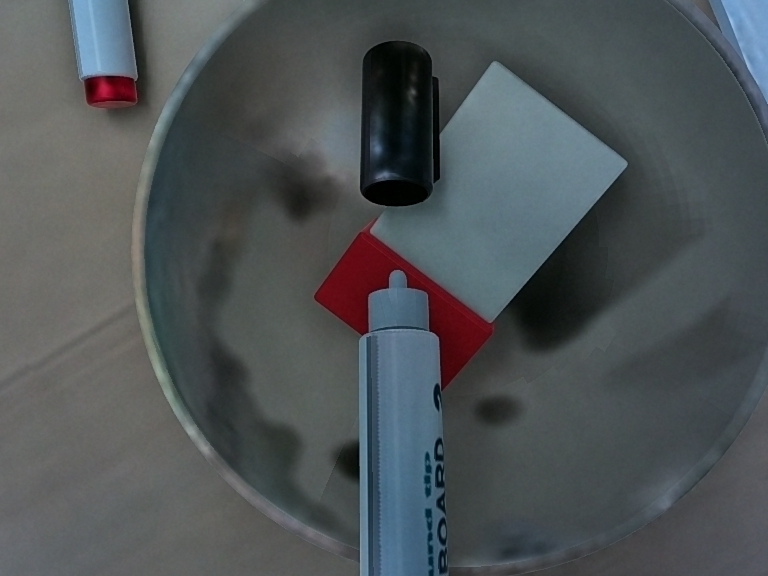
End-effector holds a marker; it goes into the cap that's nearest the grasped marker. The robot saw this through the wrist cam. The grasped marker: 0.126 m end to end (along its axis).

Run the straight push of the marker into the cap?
No. Move the marker 1.8 mm away from the viewer. Then push it straight in.
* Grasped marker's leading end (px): [397, 270]
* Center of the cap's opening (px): [396, 194]
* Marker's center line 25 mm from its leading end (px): [400, 400]
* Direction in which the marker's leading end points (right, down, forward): [-0.02, -0.96, 0.29]
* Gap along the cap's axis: 16.6 mm
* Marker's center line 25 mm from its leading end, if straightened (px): [396, 401]
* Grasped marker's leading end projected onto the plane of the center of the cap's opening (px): [397, 190]
